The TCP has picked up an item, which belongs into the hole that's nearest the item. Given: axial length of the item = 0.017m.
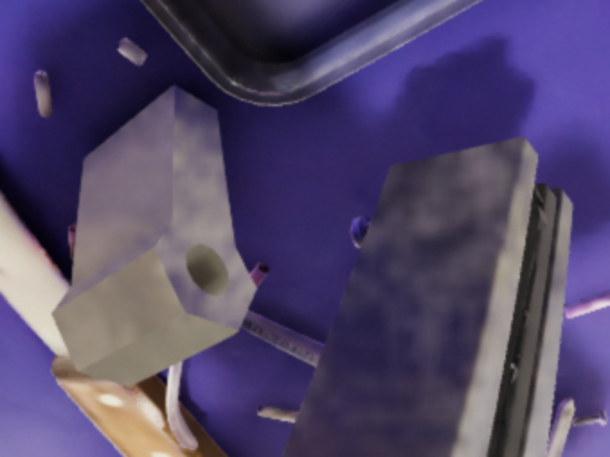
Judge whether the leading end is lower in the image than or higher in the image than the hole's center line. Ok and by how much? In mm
7.2 mm lower

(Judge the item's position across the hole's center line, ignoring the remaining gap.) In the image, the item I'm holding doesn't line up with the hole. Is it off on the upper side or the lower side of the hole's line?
lower

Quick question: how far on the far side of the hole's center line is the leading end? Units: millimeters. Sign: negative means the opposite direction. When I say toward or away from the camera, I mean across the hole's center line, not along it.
0.6

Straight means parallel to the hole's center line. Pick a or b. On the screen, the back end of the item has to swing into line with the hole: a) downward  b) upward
b

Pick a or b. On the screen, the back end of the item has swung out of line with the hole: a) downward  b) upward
a

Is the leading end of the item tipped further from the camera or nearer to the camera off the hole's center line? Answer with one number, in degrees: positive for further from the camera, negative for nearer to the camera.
1
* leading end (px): (357, 236)
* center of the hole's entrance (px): (207, 269)
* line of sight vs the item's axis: 61°
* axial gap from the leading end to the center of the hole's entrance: 25.8 mm
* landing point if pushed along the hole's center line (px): (234, 307)
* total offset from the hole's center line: 7.2 mm
